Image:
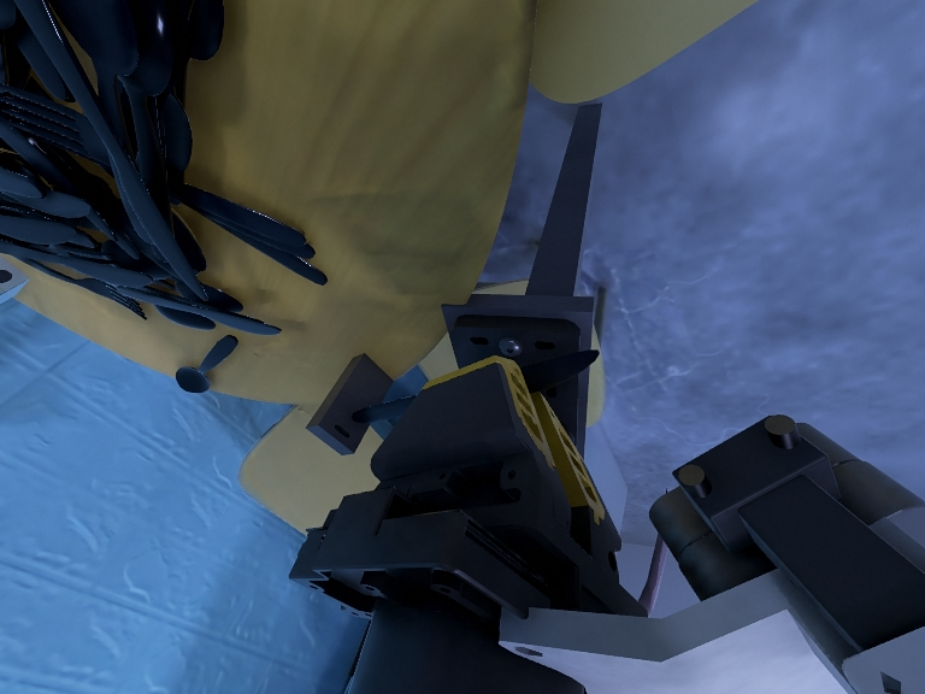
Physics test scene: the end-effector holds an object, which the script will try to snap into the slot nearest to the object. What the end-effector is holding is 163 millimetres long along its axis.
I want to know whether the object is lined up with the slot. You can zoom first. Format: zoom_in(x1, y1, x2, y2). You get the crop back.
zoom_in(290, 360, 420, 490)
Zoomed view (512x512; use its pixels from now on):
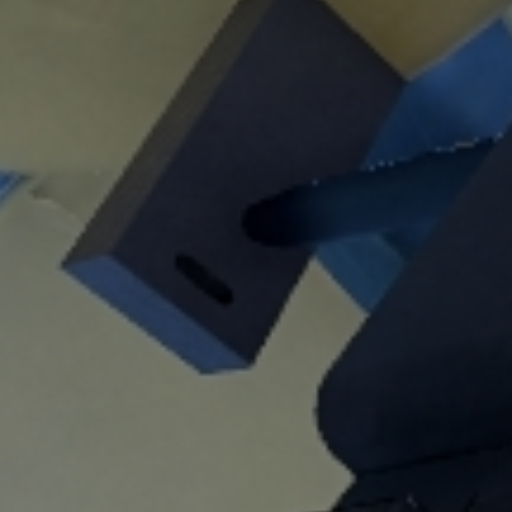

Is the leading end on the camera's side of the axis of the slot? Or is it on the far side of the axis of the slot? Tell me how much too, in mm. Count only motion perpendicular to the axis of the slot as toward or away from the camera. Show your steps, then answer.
Leading end at (252, 231), slot at (204, 279)
Gap along the axis ≈ 2.3 mm
Pushed straight in, it lands at (244, 233)
Its miss has a component of 47.0 px away from the camera
Scale that way ≈ 5.38 px/mm
Offset = 47.0 / 5.38 = 8.7 mm
So: 8.7 mm to the far side

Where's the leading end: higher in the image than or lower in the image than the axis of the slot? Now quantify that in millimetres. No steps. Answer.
5.9 mm higher

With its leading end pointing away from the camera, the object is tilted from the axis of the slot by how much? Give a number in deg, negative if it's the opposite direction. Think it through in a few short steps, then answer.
Leading end at (252, 231)
30 mm back along its center line: (370, 204)
If it were straight, that would be at (369, 204)
The difference has a component of 1.0 px away from the camera
At about 5.21 px/mm, that's 1.0 / 5.21 = 0.2 mm
Its back end leans asin(0.2 / 30) = 0° that way
So: 0

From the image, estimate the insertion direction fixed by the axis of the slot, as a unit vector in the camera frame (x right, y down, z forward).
[-0.76, 0.25, 0.60]

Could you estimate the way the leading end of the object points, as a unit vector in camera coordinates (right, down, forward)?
[-0.77, 0.25, 0.59]

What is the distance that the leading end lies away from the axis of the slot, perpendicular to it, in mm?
10.5
